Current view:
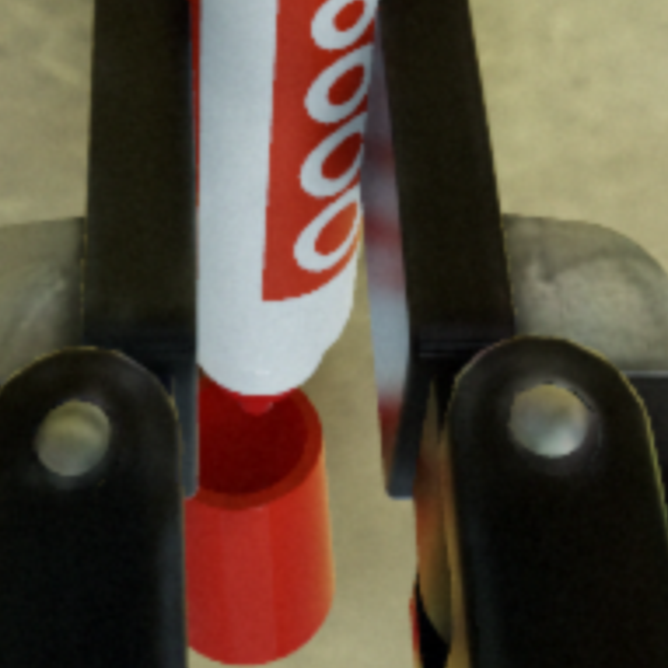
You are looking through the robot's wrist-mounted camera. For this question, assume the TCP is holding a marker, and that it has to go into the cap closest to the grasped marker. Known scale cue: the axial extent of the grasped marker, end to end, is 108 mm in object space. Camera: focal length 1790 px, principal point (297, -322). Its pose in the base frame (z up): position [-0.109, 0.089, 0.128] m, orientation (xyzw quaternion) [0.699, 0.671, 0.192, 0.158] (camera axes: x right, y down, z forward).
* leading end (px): (255, 399)
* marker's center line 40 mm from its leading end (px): (270, 111)
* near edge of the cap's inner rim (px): (242, 495)
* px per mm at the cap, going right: 10.2
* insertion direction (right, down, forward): [0.03, 0.88, 0.48]
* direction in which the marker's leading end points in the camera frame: [-0.05, 0.82, 0.57]
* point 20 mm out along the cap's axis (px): (230, 290)
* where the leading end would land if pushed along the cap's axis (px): (258, 459)
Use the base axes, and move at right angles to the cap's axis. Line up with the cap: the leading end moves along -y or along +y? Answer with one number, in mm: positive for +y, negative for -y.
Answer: -1.8
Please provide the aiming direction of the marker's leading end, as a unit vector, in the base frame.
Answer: [0.99, -0.07, -0.11]
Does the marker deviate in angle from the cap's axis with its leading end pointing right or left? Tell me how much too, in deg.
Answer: left, 4°
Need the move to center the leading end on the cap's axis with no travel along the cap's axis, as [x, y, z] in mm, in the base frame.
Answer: [0.0, -1.8, -2.9]
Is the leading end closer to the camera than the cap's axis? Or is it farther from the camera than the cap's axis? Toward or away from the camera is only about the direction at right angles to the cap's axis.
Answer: closer
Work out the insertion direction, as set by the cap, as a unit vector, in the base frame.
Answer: [1.00, 0.00, 0.00]
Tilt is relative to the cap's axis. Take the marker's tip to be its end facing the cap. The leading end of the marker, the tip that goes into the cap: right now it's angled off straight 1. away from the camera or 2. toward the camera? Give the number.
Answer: 1
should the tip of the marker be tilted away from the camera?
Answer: no
